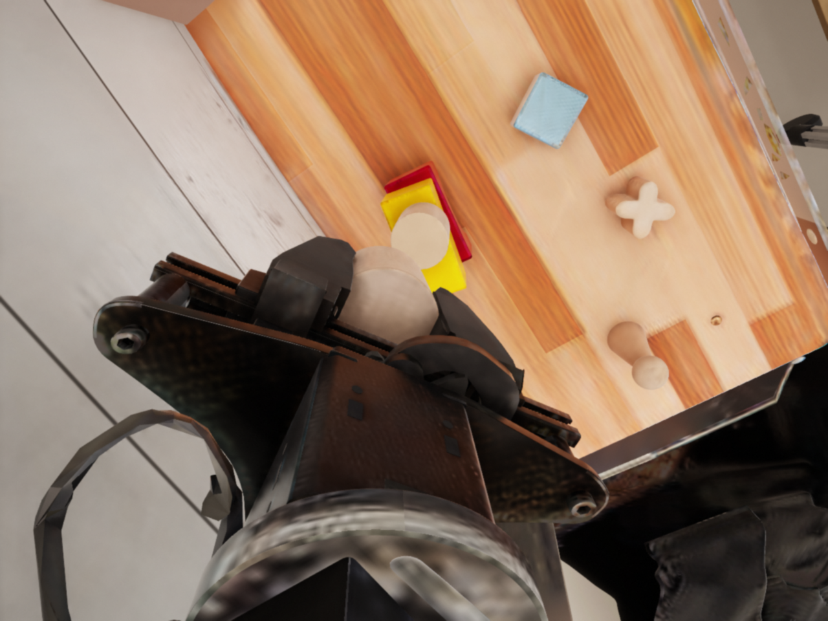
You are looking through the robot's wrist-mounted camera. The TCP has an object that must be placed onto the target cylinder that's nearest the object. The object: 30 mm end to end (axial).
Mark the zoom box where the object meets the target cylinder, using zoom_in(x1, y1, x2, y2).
zoom_in(220, 90, 480, 350)
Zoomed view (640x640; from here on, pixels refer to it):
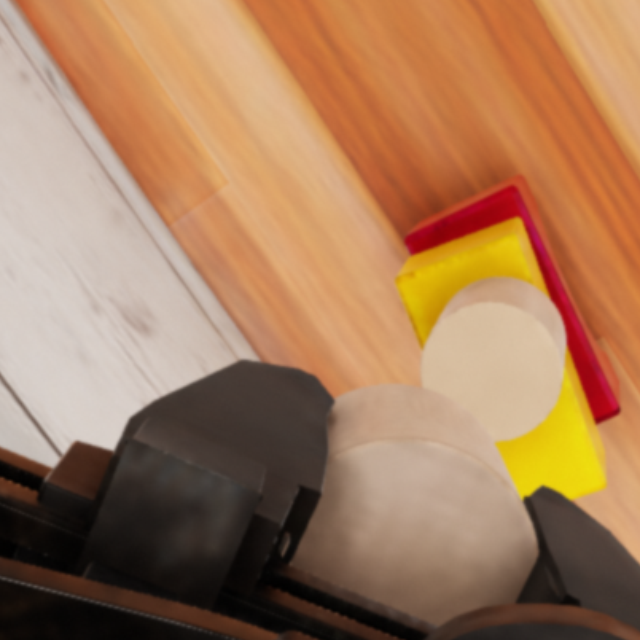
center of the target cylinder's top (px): (490, 373)
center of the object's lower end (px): (392, 497)
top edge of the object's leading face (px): (389, 382)
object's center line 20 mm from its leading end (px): (398, 545)
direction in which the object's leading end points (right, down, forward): [-0.10, -0.30, 0.95]
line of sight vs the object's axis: 16°
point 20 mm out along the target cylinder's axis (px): (482, 399)

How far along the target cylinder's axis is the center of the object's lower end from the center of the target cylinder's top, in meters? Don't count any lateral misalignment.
Hard to tell from nearly end-on: roughly 0.087 to 0.114 m. A look from the side would help.
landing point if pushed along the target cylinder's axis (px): (465, 332)
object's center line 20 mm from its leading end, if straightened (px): (366, 554)

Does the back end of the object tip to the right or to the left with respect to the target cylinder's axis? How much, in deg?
10° right

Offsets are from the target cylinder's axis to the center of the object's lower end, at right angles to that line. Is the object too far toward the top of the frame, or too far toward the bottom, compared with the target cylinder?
Too far toward the top

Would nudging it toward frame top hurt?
Yes

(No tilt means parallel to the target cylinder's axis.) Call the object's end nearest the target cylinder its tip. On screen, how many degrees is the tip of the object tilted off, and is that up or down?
3°, down

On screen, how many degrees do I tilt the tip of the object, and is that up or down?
3°, up
